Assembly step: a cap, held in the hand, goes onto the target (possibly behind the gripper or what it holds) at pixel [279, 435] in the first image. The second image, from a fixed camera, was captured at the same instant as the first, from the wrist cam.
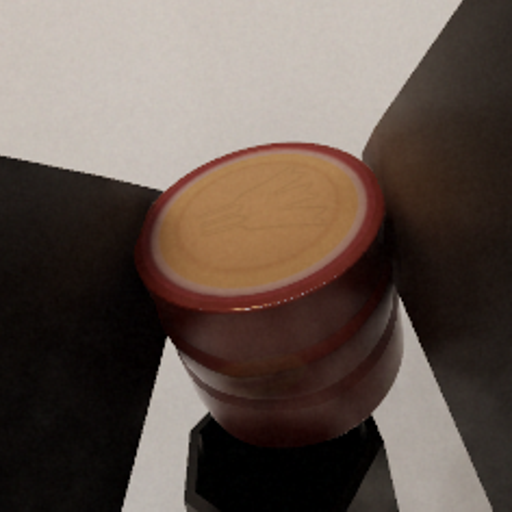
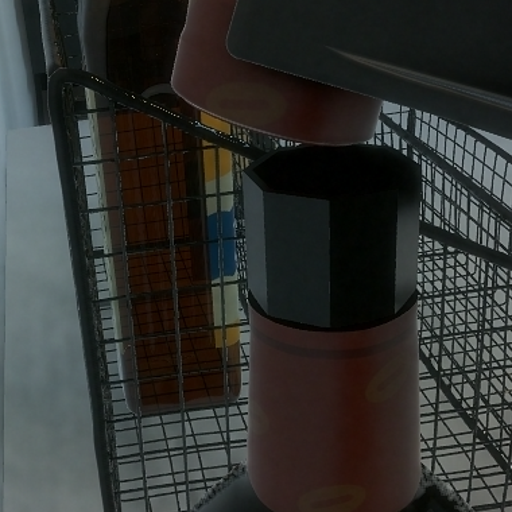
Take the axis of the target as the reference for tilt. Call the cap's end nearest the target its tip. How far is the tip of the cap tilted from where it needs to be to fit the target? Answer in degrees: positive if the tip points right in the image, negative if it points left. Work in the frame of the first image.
+3°
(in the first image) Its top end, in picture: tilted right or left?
left
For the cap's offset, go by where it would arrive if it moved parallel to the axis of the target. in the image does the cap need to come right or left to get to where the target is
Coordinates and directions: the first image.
left
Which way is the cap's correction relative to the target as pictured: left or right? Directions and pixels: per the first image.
Left
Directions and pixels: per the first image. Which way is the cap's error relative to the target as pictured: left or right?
Right
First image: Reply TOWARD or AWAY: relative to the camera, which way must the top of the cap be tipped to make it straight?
AWAY
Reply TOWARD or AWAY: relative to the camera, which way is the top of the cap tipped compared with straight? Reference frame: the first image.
TOWARD
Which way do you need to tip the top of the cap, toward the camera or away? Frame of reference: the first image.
away
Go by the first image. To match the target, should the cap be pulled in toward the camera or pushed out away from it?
Pulled in
